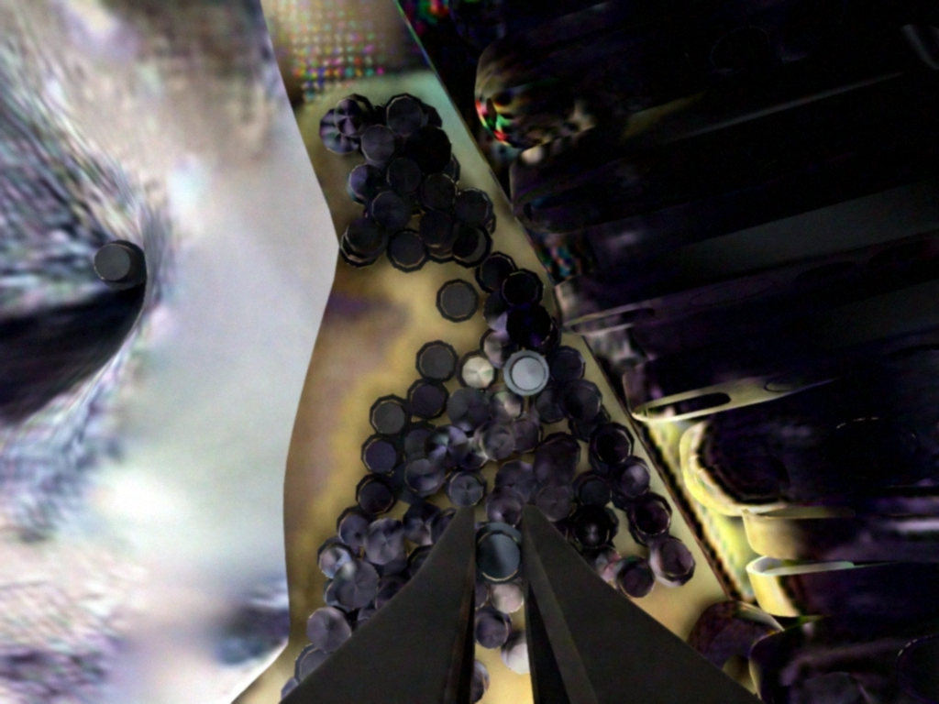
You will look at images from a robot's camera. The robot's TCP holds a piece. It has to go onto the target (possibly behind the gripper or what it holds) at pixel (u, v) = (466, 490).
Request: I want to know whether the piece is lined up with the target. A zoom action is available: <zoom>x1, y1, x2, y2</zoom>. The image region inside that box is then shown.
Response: <zoom>410, 410, 600, 600</zoom>
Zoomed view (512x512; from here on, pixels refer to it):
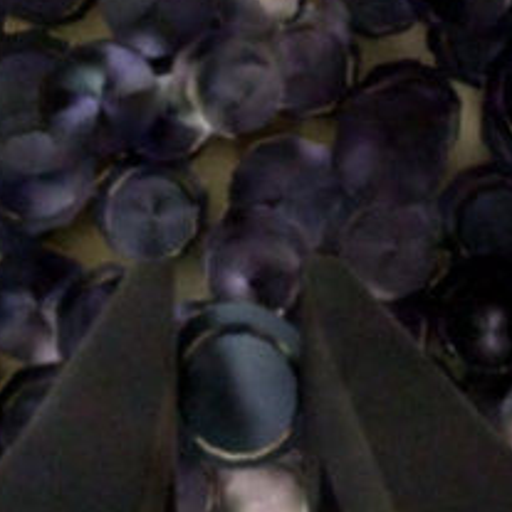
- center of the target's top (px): (152, 218)
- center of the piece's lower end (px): (237, 382)
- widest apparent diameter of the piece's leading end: 167 px
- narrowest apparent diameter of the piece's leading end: 156 px
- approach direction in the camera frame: [-0.04, -0.03, 1.00]
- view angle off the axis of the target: 17°
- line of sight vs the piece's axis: 10°
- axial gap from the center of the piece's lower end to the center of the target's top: 35.2 mm
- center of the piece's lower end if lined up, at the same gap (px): (164, 345)
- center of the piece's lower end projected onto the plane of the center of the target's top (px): (207, 246)
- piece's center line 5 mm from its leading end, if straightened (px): (242, 408)
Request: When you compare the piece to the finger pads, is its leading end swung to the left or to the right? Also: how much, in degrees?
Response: left, 1°
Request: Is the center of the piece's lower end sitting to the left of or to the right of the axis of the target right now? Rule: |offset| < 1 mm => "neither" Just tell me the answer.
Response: right
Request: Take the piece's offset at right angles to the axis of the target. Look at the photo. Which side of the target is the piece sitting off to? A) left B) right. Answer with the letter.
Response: B
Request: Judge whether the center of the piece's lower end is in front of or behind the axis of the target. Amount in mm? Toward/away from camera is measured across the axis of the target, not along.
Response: behind, 4.1 mm
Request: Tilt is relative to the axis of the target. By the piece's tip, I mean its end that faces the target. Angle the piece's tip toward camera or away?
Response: toward
